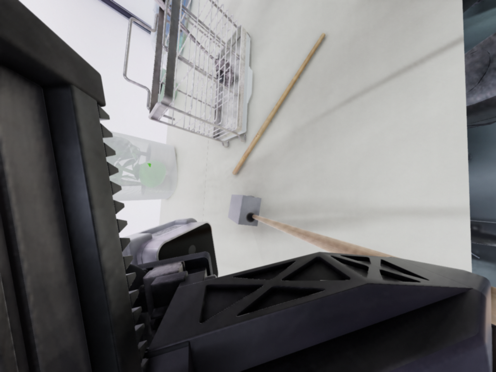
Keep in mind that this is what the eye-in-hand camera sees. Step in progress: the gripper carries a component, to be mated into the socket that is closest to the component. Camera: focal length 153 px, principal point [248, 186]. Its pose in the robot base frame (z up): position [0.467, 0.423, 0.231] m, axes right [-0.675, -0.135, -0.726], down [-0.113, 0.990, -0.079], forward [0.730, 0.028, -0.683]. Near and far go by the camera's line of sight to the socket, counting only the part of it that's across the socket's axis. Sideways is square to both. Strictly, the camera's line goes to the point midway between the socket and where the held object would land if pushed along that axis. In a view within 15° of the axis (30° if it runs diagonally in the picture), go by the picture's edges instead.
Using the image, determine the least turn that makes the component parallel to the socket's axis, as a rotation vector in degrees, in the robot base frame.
[0, 0, 0]
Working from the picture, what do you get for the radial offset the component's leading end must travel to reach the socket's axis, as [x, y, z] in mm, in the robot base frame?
[0.8, 1.7, 2.4]
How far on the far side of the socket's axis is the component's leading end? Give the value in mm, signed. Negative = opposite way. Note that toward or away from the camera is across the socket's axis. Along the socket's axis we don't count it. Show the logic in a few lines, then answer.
Leading end at [253, 216], socket at [250, 217]
Gap along the axis ≈ 3.5 mm
Pushed straight in, it lands at [252, 216]
Its miss has a component of 1.4 px farther from the camera
Scale that way ≈ 0.74 px/mm
Offset = 1.4 / 0.74 = 1.9 mm
=> 1.9
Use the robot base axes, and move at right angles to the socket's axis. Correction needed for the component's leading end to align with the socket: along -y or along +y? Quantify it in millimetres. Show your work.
Move down in the image ≈ 2.4 mm, along [0.02, 0.95, 0.32]
Move farther from the camera ≈ -1.9 mm, along [-0.41, 0.29, -0.86]
y: 2.4 × 0.95 + -1.9 × 0.29 = 1.7 mm
=> 1.7 mm +y
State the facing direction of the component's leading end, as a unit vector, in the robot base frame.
[0.91, 0.12, -0.40]
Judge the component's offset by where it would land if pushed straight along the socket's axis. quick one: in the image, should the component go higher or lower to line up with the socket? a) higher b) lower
b
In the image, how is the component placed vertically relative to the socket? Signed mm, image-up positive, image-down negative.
+2.4 mm
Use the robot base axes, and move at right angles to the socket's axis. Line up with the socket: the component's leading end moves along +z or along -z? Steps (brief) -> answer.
Move down in the image ≈ 2.4 mm, along [0.02, 0.95, 0.32]
Move farther from the camera ≈ -1.9 mm, along [-0.41, 0.29, -0.86]
z: 2.4 × 0.32 + -1.9 × -0.86 = 2.4 mm
=> +z
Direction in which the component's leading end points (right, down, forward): [-0.34, 0.05, 0.94]
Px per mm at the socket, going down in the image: 0.8
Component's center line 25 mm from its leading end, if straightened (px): [262, 219]
